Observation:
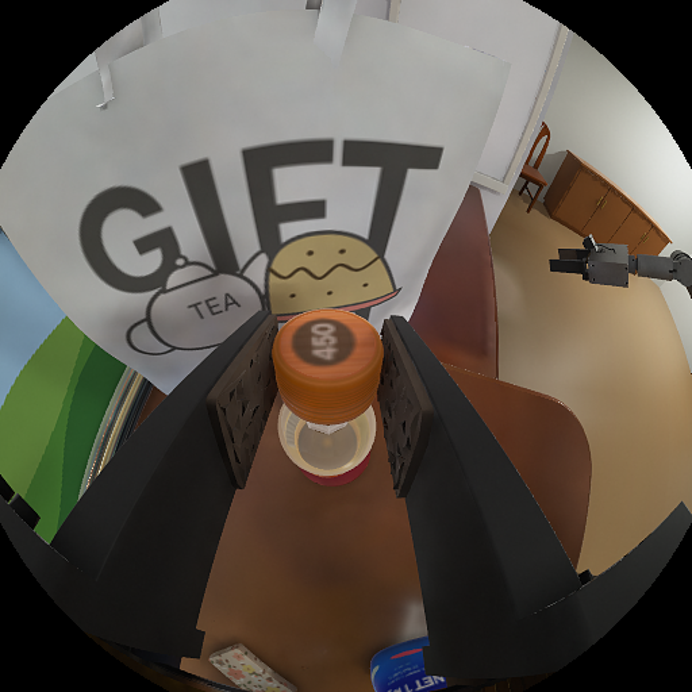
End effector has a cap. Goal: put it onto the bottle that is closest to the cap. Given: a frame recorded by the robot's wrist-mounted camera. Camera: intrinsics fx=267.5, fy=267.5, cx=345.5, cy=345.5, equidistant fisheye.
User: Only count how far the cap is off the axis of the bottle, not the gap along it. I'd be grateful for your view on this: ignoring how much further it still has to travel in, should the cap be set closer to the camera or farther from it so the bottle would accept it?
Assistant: farther
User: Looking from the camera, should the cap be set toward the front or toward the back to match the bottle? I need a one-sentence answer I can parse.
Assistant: It should be set toward the back.
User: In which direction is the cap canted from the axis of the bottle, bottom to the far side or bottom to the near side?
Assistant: Near side
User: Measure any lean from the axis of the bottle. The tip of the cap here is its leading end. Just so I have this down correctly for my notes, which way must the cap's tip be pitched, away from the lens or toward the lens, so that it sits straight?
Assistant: Away
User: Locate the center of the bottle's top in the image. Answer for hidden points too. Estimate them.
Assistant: [326, 401]
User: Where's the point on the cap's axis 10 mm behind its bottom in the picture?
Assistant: [327, 361]
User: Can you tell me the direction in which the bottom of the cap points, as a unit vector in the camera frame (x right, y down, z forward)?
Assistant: [-0.05, 0.69, 0.72]
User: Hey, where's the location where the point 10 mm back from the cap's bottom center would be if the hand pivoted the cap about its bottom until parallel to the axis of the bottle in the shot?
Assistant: [328, 369]
